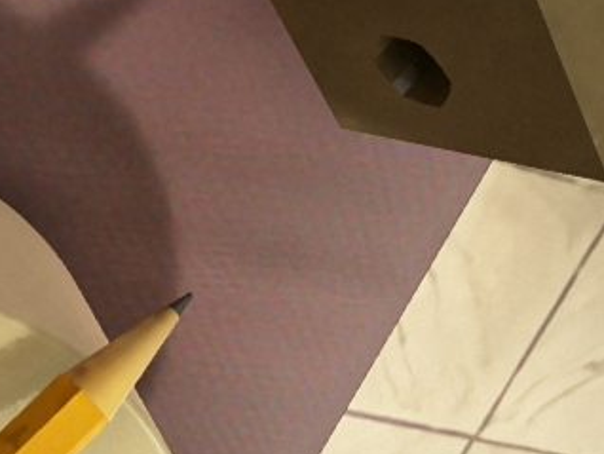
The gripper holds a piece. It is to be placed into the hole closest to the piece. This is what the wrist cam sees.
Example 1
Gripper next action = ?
Move the piece 4.1 mm closer to the camera. Then push it straight in.
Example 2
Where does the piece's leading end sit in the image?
(191, 294)
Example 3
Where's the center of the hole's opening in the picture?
(411, 71)
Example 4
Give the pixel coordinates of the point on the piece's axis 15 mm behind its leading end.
(97, 386)
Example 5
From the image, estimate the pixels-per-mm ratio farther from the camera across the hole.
4.8
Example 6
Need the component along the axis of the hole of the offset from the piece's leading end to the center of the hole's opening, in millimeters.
34.8
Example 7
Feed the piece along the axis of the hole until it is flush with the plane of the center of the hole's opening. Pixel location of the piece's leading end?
(397, 84)
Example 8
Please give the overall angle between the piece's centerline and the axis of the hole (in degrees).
1
